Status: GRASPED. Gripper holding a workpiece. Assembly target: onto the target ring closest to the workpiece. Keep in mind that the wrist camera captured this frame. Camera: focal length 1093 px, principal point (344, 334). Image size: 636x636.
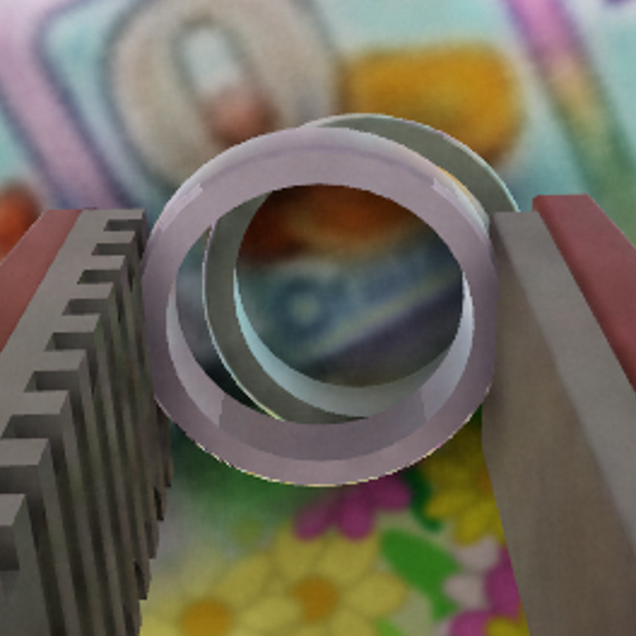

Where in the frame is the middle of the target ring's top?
(370, 286)
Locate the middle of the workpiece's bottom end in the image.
(320, 300)
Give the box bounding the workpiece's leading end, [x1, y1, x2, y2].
[141, 125, 497, 451]
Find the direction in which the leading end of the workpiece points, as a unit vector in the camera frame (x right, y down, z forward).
[-0.02, -0.43, 0.90]
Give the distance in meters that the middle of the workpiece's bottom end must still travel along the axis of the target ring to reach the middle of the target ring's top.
Unclear from nearly end-on: about 0.0000 to 0.0090 m. A side view would settle it.
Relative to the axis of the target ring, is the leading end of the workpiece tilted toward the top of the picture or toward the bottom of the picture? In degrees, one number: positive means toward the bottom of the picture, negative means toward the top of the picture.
-12.9
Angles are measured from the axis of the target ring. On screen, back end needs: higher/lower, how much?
Higher, 12.9°
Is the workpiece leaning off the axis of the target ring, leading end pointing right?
Yes
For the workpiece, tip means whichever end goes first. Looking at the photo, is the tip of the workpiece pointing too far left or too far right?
It's pointing too far right.
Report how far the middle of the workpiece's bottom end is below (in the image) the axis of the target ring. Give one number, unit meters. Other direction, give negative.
-0.0002
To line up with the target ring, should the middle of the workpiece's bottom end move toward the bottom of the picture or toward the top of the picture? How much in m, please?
0.0002 m down
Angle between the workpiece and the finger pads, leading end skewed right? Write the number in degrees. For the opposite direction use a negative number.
0.0
